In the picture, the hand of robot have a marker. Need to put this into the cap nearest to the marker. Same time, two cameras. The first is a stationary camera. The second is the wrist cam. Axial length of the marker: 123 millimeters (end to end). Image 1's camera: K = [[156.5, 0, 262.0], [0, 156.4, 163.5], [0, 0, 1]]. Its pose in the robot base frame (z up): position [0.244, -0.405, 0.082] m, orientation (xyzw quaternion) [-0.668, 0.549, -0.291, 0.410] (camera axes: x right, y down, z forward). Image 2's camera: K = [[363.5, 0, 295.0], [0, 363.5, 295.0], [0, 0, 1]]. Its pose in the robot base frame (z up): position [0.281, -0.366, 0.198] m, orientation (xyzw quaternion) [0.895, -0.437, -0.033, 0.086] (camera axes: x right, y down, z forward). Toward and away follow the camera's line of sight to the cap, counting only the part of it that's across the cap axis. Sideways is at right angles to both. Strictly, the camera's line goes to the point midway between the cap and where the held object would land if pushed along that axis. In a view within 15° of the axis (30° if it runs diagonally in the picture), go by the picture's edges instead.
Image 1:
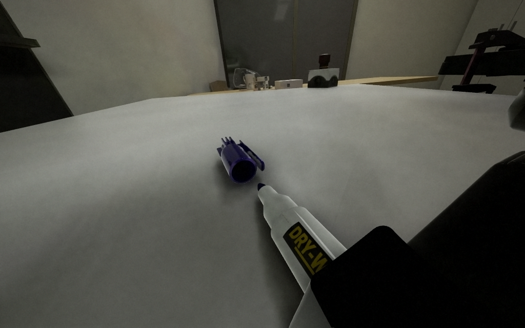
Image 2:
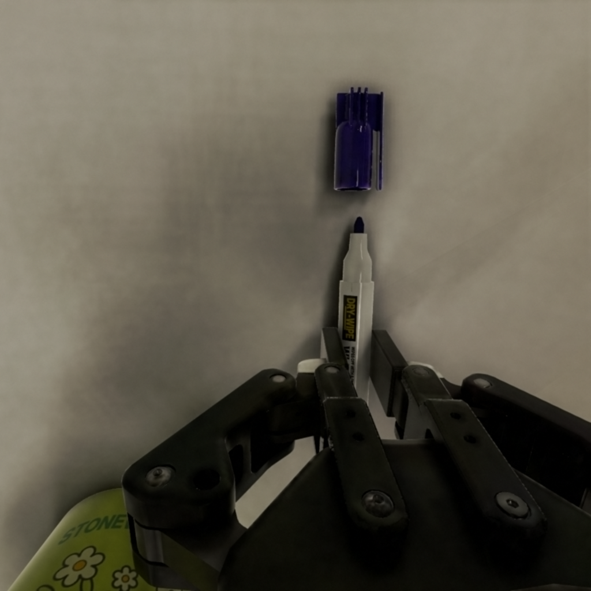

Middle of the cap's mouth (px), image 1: [243, 171]
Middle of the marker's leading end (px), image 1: [259, 184]
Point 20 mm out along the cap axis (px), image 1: [258, 193]
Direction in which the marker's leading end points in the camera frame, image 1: [-0.39, -0.38, 0.84]
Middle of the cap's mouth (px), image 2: [352, 189]
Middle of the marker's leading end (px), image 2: [359, 216]
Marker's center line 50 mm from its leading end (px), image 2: [354, 328]
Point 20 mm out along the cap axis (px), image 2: [350, 236]
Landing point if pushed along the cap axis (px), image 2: [360, 189]
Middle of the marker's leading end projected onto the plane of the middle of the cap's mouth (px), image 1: [251, 173]

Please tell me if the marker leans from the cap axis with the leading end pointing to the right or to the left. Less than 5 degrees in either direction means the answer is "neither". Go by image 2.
neither

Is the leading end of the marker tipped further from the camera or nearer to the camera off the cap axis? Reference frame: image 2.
Further

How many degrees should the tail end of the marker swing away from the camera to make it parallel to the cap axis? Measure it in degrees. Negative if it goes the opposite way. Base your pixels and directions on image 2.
4

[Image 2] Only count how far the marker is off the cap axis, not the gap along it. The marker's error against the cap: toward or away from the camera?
Away
